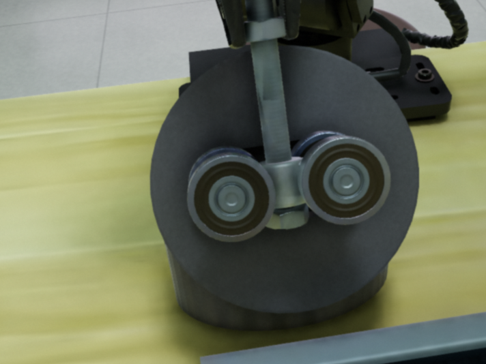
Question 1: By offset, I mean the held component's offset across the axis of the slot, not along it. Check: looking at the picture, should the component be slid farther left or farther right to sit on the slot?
Farther right

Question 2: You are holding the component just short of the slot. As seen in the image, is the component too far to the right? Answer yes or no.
No

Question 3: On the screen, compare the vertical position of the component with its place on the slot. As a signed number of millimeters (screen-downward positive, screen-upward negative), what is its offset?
-2.9 mm

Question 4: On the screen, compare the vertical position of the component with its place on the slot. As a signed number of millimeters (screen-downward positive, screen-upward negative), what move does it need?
+2.9 mm
